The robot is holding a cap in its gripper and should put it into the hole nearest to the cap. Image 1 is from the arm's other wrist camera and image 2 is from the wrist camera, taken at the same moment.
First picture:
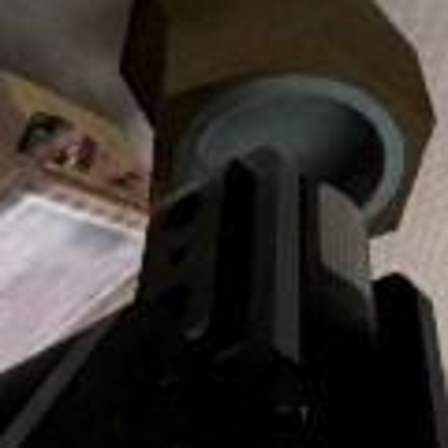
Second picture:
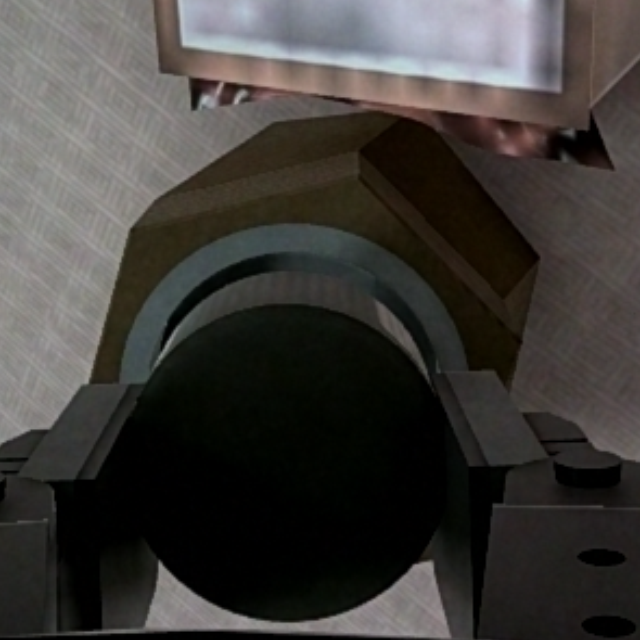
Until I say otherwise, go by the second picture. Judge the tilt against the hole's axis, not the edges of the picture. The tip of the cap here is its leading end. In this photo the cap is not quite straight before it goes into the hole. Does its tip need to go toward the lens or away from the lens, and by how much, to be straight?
Toward the lens, 4°
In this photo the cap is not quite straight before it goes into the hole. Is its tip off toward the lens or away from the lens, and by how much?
Away from the lens, 4°
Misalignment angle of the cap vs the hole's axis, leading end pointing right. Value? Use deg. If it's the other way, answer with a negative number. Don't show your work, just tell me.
-1
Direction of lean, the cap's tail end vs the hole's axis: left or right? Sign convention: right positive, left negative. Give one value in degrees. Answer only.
1
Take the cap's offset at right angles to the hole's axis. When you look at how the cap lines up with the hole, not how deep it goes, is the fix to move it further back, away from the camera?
Yes
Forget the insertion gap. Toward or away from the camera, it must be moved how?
Away from the camera
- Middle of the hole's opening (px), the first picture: (289, 167)
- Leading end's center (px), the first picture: (278, 236)
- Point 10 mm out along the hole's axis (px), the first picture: (293, 207)
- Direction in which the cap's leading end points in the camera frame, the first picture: [0.00, -0.59, 0.81]
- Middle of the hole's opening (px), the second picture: (293, 396)
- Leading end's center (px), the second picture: (290, 408)
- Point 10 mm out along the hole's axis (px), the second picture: (289, 422)
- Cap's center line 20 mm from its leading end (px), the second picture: (287, 459)
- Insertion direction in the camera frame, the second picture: [0.05, -0.17, 0.98]
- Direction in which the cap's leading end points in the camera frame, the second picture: [0.03, -0.10, 0.99]
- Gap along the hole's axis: 15.2 mm
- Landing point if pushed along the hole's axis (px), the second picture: (296, 369)
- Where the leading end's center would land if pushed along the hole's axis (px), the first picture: (273, 175)
